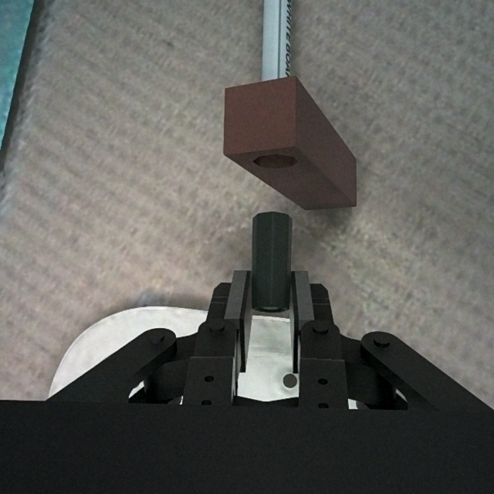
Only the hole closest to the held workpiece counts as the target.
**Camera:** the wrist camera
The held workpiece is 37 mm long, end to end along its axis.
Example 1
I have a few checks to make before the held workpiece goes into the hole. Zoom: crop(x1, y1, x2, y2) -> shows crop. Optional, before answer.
crop(180, 90, 460, 370)
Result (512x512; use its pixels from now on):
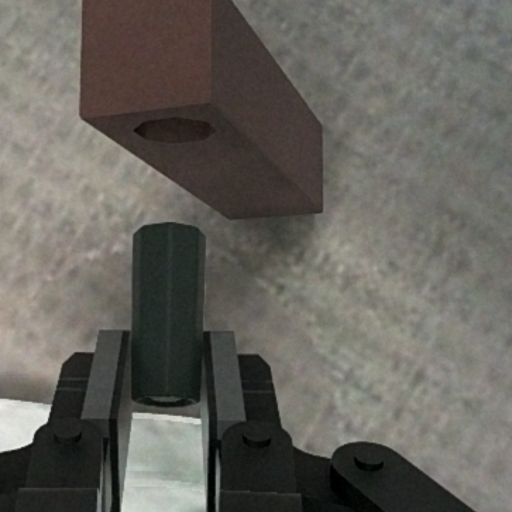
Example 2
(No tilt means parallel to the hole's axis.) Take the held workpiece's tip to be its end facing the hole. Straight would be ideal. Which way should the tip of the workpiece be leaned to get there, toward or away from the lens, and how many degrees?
Toward the lens, 9°
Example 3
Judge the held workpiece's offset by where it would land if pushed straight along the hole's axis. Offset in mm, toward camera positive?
-12.7 mm
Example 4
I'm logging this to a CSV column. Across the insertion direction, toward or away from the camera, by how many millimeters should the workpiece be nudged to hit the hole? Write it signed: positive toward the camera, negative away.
12.7
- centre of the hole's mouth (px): (174, 130)
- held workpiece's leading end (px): (169, 234)
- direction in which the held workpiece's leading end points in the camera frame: [0.03, -0.95, 0.30]
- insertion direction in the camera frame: [0.02, -0.99, 0.15]
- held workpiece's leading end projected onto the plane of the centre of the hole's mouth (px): (170, 148)
